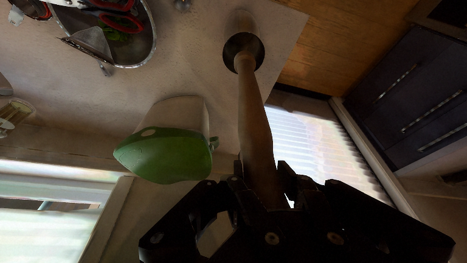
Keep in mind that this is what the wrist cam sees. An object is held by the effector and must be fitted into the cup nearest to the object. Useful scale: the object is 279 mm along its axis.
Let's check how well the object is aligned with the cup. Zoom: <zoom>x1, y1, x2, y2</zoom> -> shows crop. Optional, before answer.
<zoom>180, 0, 300, 120</zoom>
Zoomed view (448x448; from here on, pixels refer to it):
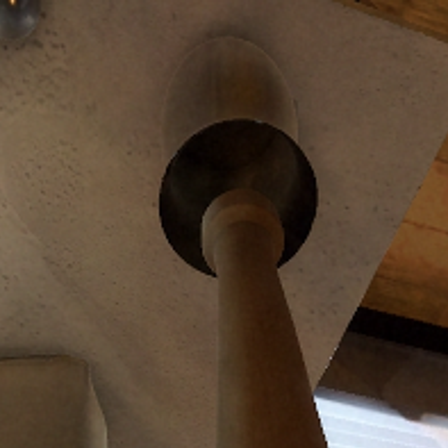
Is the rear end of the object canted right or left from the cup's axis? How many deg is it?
0 degrees
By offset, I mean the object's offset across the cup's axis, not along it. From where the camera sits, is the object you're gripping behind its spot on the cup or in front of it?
Behind
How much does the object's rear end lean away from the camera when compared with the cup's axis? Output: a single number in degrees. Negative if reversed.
+1
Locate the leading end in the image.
(240, 227)
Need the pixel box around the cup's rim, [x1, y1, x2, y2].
[161, 120, 315, 276]
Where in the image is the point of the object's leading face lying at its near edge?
(235, 187)
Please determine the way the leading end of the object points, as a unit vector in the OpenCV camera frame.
[-0.02, -0.75, 0.66]
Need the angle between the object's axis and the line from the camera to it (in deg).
26
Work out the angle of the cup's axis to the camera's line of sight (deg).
23
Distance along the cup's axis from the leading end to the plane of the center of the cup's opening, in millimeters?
Can't tell exactly at this size: probably 0 to 13 mm. A closer look would settle it.
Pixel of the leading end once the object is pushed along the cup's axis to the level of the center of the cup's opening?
(239, 220)
